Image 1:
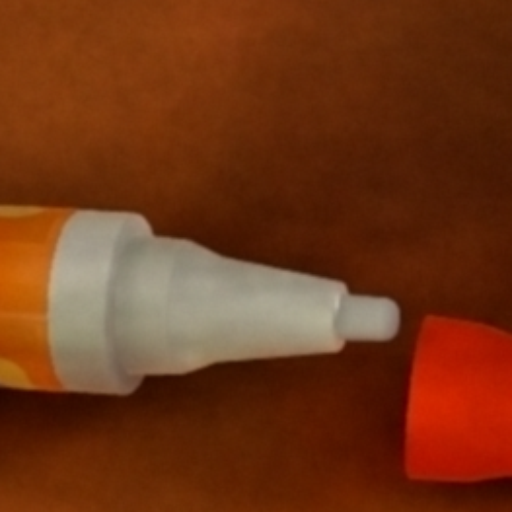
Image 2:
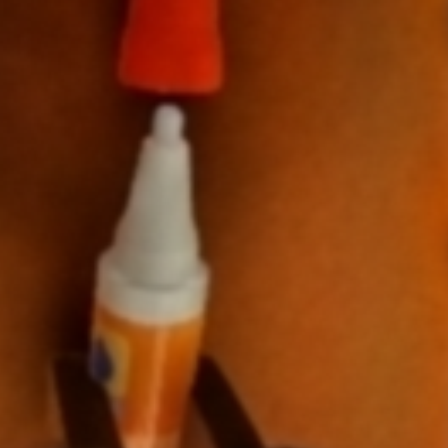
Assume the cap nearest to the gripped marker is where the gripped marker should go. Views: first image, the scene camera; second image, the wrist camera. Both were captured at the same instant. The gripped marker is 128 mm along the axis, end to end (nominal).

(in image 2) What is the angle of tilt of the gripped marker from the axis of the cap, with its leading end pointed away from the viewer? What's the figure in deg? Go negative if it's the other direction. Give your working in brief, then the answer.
Leading end at (169,107)
50 mm back along its center line: (137,414)
If it were straight, that would be at (143,430)
The difference has a component of 14.2 px away from the viewer
At about 3.21 px/mm, that's 14.2 / 3.21 = 4.4 mm
Its back end leans asin(4.4 / 50) = 5° that way, so its leading end points toward the viewer
Answer: -5

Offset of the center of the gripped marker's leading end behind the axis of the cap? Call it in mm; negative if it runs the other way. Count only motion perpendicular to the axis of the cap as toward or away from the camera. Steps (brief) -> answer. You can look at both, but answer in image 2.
Image 2: leading end at (169,107), cap at (169,81)
Image 1: leading end at (397,320), cap at (418,396)
Let g be the gap along the axis, d the offset away from image 2's camera, and s the offset to the right in image 2
s ≈ 0.1 mm
In image 2 it looks 3.6 mm out along the axis: 0.98 g - 0.2 d = 3.6
In image 1 it looks -6.4 mm across the axis (down is positive): 0.68 d + 0.73 s = -6.4
Solving: g = 1.7 mm, d = -9.5 mm
Answer: -9.5

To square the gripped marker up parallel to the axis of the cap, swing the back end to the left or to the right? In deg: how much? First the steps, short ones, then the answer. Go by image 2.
Leading end at (169,107)
50 mm back along its center line: (137,414)
If it were straight, that would be at (143,430)
The difference has a component of 7.7 px to the left
At about 6.38 px/mm, that's 7.7 / 6.38 = 1.2 mm
Its back end leans asin(1.2 / 50) = 1° that way, so its leading end points to the right
Answer: right, 1 degree
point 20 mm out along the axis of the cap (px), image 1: (199,373)
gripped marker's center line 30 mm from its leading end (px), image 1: (66,300)
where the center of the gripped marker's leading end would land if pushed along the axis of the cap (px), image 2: (169,95)
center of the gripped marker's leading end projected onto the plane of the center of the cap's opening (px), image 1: (417,322)

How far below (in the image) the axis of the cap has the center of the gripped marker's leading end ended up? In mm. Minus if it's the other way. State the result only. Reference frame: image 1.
-6.5

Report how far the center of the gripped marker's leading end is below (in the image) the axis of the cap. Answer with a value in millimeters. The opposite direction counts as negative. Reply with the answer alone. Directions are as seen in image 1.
-6.5
